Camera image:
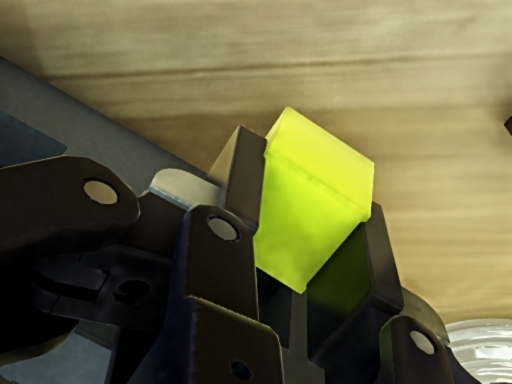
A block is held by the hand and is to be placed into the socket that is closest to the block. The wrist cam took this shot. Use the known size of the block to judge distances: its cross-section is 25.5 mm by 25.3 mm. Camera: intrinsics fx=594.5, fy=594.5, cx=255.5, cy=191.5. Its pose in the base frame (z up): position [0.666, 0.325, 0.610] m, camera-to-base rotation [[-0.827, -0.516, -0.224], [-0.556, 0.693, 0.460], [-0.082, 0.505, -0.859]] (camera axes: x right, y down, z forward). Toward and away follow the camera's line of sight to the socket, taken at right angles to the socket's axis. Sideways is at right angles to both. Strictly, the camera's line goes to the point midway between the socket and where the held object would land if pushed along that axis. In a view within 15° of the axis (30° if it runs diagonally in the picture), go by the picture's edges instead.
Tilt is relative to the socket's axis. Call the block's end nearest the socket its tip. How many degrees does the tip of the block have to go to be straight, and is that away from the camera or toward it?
2°, toward the camera

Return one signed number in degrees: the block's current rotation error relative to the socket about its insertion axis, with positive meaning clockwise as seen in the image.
6

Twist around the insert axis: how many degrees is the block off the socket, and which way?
6°, clockwise

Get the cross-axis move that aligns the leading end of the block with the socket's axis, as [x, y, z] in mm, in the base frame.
[-2.2, -0.1, 0.4]

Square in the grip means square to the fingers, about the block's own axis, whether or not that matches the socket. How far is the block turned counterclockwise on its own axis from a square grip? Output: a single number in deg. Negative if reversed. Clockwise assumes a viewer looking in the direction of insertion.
-7

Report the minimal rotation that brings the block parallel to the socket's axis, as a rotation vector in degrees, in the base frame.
[2, 0, -1]

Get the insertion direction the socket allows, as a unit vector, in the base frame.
[-0.04, 1.00, 0.00]

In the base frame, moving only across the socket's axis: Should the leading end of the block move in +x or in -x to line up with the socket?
-x
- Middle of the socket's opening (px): [241, 280]
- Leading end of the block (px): [264, 235]
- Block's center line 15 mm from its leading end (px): [298, 192]
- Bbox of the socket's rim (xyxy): [177, 219, 293, 349]
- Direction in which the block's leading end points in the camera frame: [-0.51, 0.70, 0.51]
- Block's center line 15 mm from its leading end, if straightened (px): [298, 191]
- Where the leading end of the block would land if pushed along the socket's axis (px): [234, 275]
